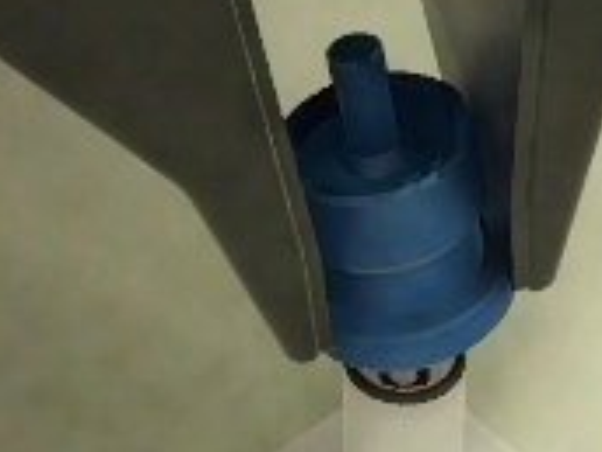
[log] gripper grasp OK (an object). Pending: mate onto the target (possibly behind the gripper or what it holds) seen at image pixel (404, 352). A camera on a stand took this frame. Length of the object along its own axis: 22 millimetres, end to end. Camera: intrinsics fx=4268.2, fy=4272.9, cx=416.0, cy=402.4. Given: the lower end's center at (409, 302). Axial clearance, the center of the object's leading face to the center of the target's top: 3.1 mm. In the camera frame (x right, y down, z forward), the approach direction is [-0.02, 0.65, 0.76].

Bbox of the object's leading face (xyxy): [303, 230, 517, 377]
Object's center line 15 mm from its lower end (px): (372, 133)
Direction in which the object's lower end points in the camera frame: [0.16, 0.72, 0.68]
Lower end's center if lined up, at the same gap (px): (405, 322)
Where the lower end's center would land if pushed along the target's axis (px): (409, 332)

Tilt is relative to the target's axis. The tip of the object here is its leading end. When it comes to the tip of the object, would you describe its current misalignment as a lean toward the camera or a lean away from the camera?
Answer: Toward

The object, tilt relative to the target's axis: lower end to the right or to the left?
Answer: Right

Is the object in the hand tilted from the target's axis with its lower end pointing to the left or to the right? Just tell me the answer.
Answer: Right

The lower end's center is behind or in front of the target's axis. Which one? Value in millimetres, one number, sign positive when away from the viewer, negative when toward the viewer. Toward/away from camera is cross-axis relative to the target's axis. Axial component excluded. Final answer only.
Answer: 1.8

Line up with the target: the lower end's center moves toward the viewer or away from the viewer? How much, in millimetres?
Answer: 1.8 mm toward
